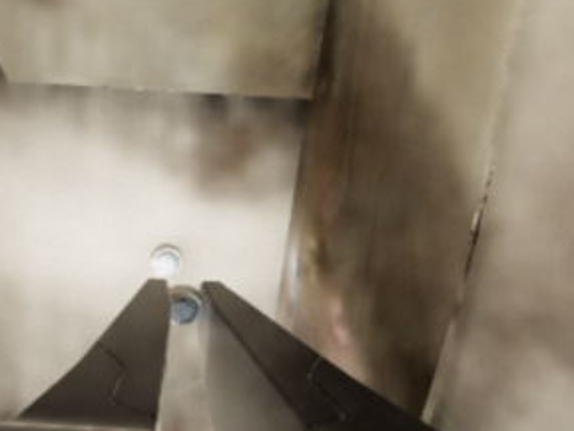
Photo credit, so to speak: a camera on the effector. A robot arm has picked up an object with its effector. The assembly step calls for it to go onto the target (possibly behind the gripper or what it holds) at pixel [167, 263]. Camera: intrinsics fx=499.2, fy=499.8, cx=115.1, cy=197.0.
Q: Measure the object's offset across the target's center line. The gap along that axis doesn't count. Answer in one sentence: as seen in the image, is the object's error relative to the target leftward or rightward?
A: Its error is rightward.

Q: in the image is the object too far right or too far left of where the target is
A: too far right

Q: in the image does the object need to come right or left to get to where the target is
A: left

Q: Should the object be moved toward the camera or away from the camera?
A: away from the camera

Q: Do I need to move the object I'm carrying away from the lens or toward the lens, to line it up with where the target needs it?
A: I need to move it away from the lens.

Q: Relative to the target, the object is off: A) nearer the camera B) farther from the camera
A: A
